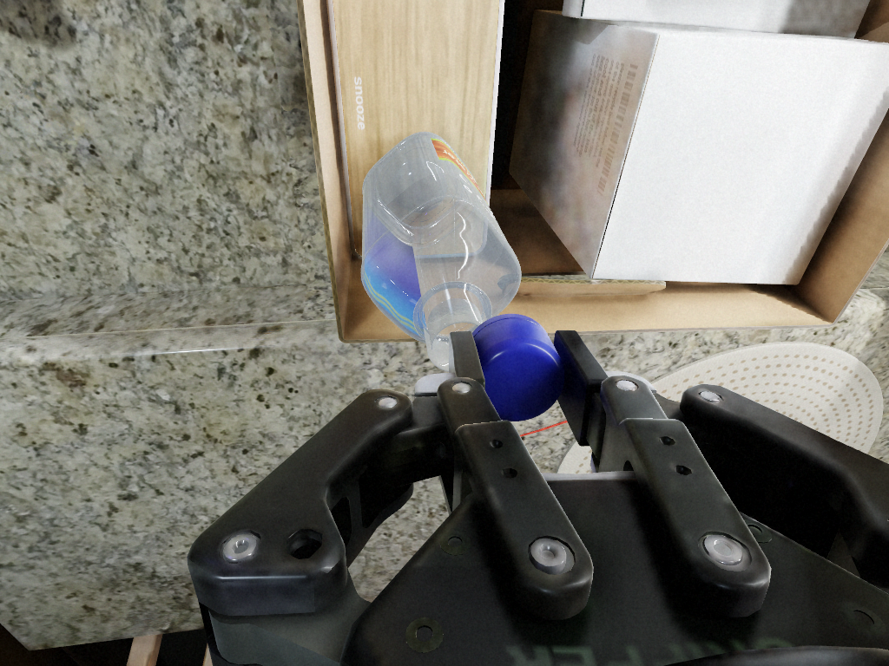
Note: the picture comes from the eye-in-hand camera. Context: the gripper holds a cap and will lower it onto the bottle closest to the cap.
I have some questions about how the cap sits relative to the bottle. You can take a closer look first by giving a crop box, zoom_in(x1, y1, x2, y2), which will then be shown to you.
zoom_in(370, 240, 600, 470)
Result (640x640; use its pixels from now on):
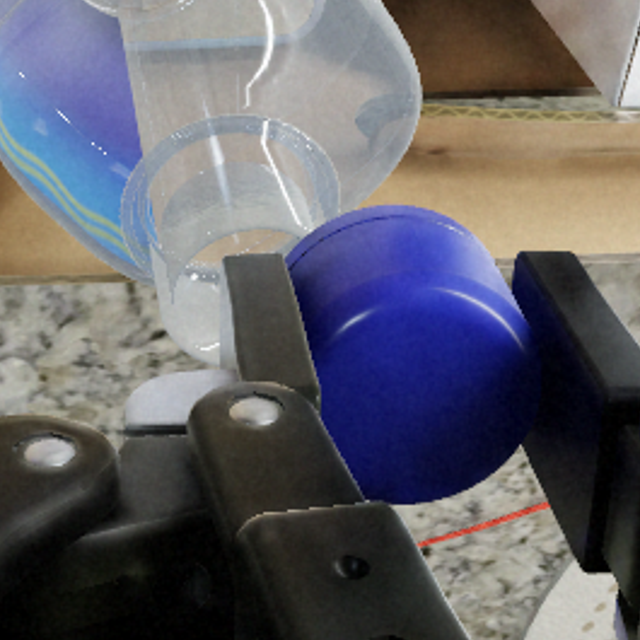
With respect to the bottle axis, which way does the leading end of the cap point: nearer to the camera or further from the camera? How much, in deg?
12° further
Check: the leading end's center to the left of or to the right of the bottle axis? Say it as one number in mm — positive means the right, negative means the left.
15.4
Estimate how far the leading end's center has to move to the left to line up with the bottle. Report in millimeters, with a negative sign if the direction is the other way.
15.4
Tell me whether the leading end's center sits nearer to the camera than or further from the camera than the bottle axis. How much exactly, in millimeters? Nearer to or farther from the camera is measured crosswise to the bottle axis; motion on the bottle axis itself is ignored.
0.7 mm nearer
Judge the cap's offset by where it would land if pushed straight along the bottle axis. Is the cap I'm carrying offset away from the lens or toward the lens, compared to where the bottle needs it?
It's offset toward the lens.
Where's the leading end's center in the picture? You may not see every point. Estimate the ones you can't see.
(383, 315)
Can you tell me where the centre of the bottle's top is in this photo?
(253, 296)
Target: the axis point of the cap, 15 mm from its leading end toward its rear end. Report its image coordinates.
(405, 373)
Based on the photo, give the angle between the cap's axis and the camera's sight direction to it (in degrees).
29
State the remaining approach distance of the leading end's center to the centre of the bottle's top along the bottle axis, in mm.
12.5 mm
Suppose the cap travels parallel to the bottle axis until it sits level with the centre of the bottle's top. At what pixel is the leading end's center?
(361, 258)
